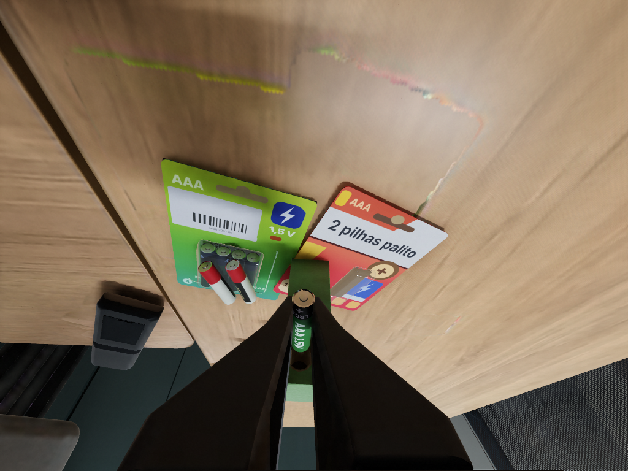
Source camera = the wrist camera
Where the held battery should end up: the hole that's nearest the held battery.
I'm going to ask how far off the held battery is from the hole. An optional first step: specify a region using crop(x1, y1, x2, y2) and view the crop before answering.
crop(260, 290, 360, 390)
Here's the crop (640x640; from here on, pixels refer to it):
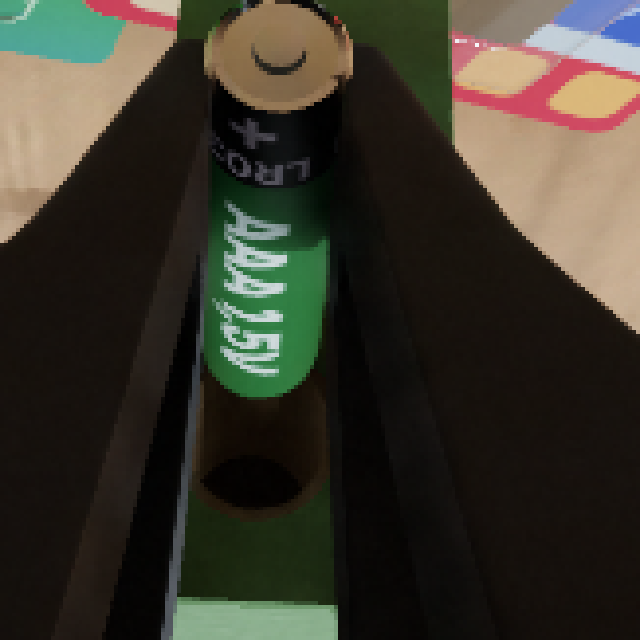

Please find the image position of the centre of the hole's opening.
(257, 429)

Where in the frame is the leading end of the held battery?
(260, 340)

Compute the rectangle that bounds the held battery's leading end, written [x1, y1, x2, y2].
[201, 283, 319, 401]

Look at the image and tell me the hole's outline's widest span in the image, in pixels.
155 px

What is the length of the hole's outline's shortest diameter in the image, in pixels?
144 px

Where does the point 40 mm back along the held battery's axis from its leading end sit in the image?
(277, 79)

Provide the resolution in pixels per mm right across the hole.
11.7

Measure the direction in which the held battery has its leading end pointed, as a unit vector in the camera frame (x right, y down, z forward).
[-0.07, 0.76, 0.65]

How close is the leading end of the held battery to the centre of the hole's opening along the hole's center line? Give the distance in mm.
2.5 mm

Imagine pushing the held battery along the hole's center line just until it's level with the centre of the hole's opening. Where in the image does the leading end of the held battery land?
(259, 351)

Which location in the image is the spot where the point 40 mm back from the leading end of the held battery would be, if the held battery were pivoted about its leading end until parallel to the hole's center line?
(279, 113)

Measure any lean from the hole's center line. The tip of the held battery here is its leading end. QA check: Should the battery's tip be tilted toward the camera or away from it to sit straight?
The tip should be tilted 4° away from the camera.

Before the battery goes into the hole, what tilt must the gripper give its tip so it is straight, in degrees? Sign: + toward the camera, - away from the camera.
-4°

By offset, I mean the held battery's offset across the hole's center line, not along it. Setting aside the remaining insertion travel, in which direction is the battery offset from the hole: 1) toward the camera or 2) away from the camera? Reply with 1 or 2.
2

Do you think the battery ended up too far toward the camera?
No

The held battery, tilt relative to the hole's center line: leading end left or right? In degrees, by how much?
right, 1 degree
